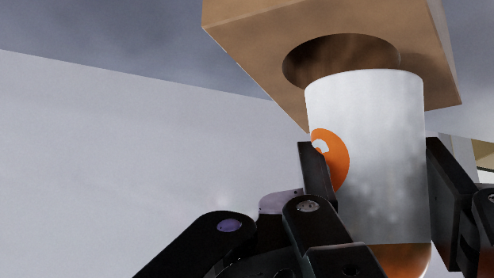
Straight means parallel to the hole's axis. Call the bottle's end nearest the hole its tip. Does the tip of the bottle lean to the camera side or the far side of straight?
It leans to the camera side, by 12°.
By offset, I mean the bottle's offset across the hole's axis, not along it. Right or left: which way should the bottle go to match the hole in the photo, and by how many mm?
Left, 6.0 mm
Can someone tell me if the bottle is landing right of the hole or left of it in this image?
It's landing right of it.
